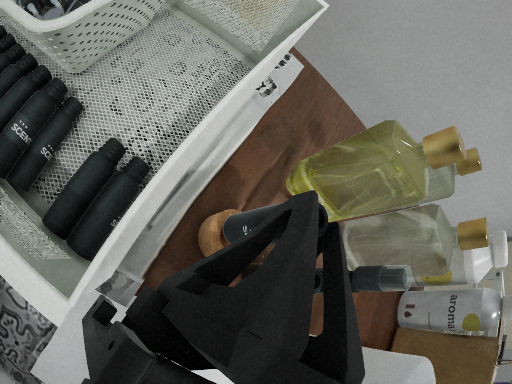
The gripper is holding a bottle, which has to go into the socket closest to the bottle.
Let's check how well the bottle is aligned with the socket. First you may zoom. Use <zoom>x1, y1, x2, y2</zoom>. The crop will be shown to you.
<zoom>180, 180, 280, 280</zoom>
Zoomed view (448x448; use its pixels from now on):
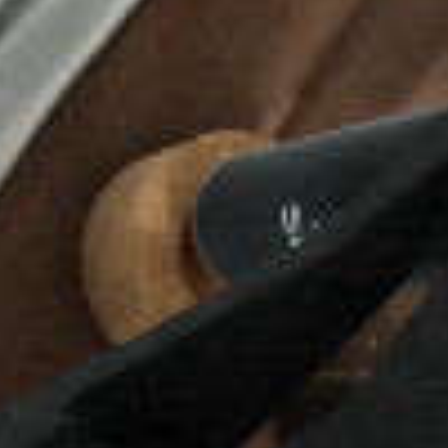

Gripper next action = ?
Tilt the bottle's back end 2 deg up in the image, pivoting on its leading end. Move the bottle 4.7 mm down in the image and 3.1 mm farther from the camera. Then slide it straight in.

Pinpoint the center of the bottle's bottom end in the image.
(251, 224)

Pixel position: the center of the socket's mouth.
(245, 253)

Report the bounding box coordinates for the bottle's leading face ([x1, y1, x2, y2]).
[188, 154, 311, 294]

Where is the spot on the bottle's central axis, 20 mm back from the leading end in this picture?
(315, 216)

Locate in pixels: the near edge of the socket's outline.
(179, 265)

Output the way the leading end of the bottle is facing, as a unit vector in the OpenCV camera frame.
[-0.55, 0.19, 0.82]

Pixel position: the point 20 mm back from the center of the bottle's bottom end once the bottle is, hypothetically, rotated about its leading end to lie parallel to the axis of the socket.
(311, 212)
